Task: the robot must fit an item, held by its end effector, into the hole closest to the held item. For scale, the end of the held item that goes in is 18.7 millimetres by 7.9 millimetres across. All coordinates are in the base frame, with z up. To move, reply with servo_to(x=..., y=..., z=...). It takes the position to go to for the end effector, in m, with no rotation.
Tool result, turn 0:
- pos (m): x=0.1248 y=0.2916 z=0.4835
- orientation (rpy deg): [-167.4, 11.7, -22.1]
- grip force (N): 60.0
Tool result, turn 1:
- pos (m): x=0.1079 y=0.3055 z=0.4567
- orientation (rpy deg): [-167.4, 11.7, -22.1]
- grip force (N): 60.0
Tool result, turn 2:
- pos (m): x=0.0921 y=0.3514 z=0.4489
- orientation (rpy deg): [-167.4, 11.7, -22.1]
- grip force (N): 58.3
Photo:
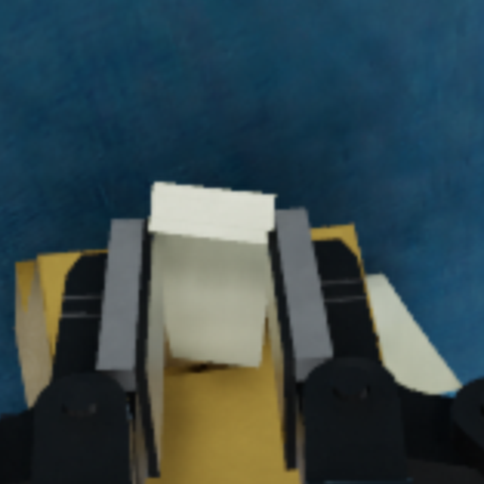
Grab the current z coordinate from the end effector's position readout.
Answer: 0.4489
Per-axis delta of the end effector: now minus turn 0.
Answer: x=-0.0327 y=0.0598 z=-0.0346
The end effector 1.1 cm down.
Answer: servo_to(x=0.0921, y=0.3514, z=0.4379)
